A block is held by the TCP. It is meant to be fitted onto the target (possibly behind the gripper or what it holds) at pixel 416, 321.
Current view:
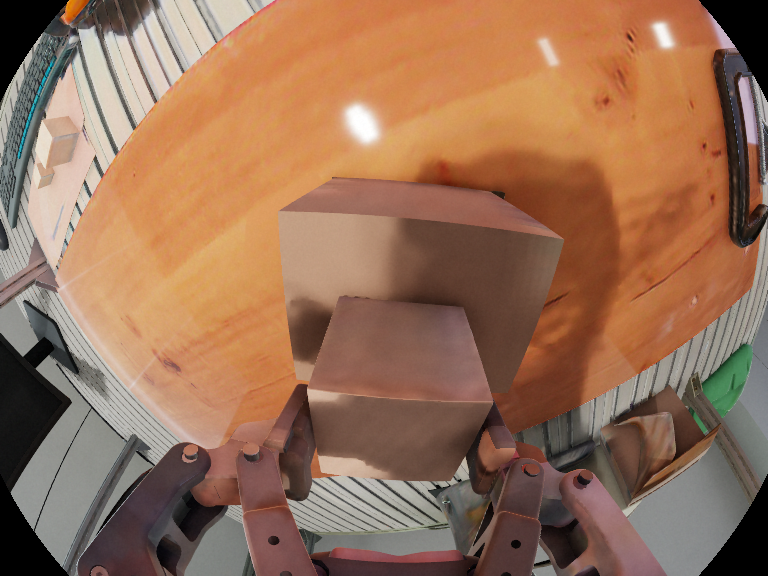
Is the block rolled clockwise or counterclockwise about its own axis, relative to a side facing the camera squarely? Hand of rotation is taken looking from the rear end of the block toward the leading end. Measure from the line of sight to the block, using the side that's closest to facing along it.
clockwise
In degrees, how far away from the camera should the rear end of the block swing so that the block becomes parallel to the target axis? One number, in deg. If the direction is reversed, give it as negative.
0
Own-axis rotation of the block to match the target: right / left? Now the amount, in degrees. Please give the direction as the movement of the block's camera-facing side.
1° left
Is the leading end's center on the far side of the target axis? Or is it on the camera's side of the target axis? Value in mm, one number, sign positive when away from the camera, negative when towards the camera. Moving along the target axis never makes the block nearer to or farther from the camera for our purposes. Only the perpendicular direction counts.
17.0
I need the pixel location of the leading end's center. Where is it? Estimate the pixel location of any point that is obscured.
(395, 350)
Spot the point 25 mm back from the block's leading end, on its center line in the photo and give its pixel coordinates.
(394, 385)
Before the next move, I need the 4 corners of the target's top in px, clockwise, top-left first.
(277, 210), (565, 238), (507, 393), (296, 379)
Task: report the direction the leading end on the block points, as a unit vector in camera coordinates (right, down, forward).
[0.05, -0.47, 0.88]
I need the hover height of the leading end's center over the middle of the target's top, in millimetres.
1.0
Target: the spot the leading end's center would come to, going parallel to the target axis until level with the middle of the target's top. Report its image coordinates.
(395, 348)
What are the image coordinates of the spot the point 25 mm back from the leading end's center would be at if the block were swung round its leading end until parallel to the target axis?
(394, 385)
